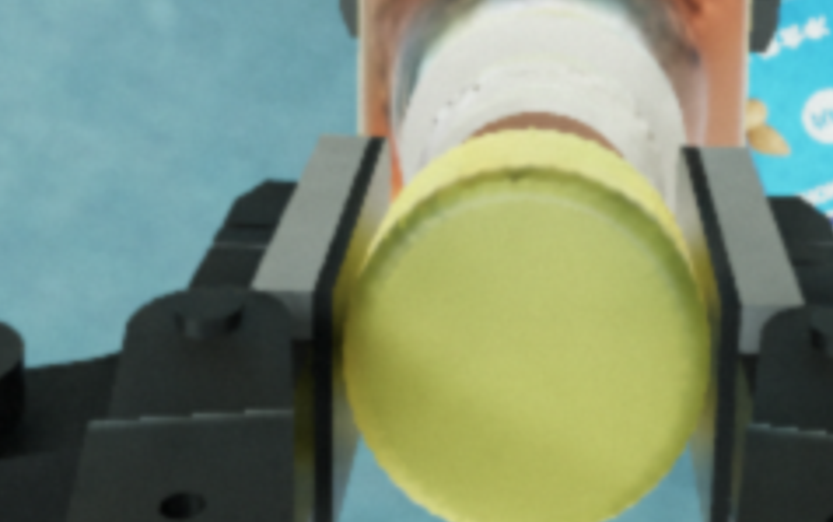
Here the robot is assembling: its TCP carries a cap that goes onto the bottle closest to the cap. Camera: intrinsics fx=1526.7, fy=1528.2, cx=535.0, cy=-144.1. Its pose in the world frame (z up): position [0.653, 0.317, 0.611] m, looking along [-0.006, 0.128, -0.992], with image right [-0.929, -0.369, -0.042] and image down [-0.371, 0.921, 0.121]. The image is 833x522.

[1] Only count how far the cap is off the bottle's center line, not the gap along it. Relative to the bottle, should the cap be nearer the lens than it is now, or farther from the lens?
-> Nearer

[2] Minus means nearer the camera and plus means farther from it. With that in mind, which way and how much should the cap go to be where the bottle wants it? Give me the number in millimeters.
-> -2.5 mm

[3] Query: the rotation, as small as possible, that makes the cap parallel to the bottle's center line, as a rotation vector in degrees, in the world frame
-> [-8, -1, 0]

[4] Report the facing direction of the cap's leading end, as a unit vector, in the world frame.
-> [-0.02, 0.13, -0.99]

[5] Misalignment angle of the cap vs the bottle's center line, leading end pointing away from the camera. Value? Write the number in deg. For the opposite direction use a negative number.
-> 8

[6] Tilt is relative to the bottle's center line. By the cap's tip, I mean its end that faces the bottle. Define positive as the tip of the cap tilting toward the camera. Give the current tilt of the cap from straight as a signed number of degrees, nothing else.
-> -8

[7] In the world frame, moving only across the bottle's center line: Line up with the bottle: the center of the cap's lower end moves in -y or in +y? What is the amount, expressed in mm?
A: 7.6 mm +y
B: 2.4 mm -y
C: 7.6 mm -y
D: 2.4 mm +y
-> B
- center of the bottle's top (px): (537, 212)
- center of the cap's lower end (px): (529, 288)
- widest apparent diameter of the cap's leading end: 326 px
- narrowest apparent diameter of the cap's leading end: 322 px
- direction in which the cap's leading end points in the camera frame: [0.01, 0.01, 1.00]
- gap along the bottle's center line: 13.7 mm
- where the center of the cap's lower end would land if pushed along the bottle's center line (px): (535, 236)
